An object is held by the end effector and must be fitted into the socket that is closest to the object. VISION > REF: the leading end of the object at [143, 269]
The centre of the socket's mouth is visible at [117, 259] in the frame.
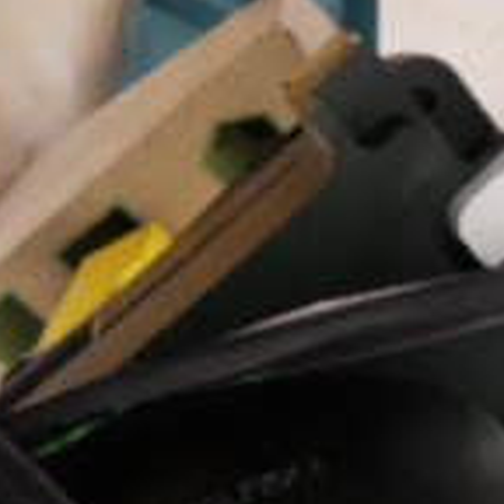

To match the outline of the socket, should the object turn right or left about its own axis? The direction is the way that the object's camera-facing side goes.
Left
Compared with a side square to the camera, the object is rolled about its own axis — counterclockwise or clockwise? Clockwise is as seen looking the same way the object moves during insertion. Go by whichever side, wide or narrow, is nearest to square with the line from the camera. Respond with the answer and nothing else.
Clockwise
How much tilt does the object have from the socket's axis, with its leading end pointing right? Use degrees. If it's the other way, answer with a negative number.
-0.3
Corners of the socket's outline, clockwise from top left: [57, 255], [118, 205], [181, 263], [117, 308]
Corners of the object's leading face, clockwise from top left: [83, 258], [155, 218], [205, 280], [132, 315]
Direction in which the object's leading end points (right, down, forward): [0.25, -0.40, 0.88]
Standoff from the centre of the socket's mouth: 0 mm
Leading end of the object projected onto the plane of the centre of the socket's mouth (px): [144, 268]
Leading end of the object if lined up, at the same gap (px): [117, 260]
